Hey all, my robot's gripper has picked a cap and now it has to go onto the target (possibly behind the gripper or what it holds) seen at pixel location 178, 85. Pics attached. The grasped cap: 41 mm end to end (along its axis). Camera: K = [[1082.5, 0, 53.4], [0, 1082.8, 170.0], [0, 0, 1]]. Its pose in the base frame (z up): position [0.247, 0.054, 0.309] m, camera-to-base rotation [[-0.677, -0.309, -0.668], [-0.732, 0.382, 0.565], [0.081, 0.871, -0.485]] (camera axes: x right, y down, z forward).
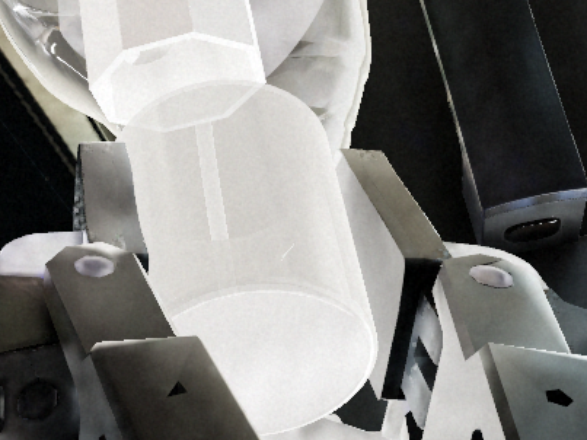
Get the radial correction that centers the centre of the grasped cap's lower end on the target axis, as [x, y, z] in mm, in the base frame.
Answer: [4.0, 2.4, 0.0]

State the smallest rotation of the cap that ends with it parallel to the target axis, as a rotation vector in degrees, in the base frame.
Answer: [-10, -17, 0]

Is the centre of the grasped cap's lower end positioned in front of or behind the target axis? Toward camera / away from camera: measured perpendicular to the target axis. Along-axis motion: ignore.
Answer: behind

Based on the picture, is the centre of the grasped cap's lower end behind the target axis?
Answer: yes

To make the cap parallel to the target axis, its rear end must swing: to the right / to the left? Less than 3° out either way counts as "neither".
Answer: neither

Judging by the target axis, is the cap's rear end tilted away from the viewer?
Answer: no

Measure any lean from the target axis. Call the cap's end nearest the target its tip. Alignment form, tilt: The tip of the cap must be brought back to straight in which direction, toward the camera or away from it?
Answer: The tip must be brought back 20° toward the camera.
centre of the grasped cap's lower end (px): [217, 167]
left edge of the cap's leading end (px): [109, 185]
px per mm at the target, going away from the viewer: 3.2
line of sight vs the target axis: 57°
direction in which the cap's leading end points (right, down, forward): [-0.01, -0.66, 0.75]
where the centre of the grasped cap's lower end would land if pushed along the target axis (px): [203, 87]
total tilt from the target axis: 20°
